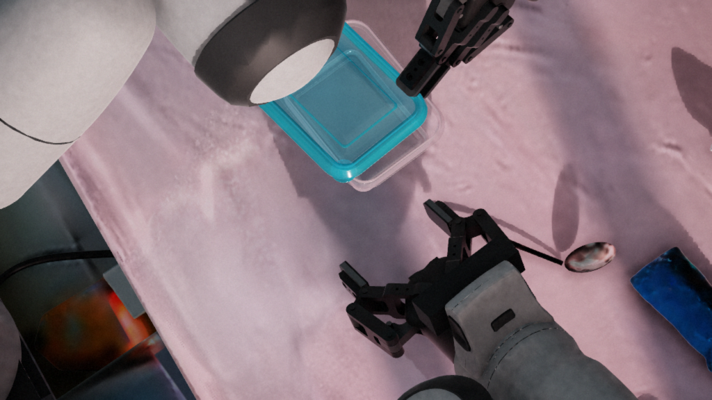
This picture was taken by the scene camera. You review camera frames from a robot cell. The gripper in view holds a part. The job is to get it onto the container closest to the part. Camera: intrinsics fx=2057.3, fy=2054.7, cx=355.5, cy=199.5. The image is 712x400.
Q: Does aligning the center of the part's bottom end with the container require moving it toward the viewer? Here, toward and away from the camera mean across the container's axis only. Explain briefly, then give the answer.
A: Leading end at [333, 94], container at [358, 100]
Gap along the axis ≈ 28.0 mm
Pushed straight on, it lands at [332, 105]
Its miss has a component of 6.9 px toward the viewer
Scale that way ≈ 1.08 px/mm
Offset = 6.9 / 1.08 = 6.4 mm
Answer: no
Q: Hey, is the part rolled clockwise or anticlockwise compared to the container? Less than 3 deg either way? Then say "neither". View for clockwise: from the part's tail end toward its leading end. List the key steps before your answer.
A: Across its leading end, its midline runs from [285, 132] to [380, 57]
Matched to the container, that would run from [282, 129] to [383, 60]
So it's rolled about 4° anticlockwise
Answer: anticlockwise
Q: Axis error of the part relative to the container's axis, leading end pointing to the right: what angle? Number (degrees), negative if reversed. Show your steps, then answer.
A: Leading end at [333, 94]
10 mm back along its center line: [333, 88]
If it were straight, that would be at [333, 90]
The difference has a component of 0.3 px to the left
At about 1.17 px/mm, that's 0.3 / 1.17 = 0.3 mm
Its tail end leans asin(0.3 / 10) = 2° that way, so its leading end points to the right
Answer: 2
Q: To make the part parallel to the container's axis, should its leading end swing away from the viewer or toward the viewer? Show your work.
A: If it were straight, the part would be seen about 20° from end-on
It's seen about 29° from end-on
Its tail end leans 29 - 20 = 9° away from the viewer, so its leading end points toward the viewer
Answer: away
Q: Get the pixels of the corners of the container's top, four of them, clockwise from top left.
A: [266, 75], [356, 11], [451, 125], [360, 191]
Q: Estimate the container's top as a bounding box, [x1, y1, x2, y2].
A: [266, 11, 451, 191]
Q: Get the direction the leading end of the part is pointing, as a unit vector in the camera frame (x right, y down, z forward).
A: [-0.01, 0.45, 0.89]
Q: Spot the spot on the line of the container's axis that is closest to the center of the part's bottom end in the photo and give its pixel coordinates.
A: [359, 89]
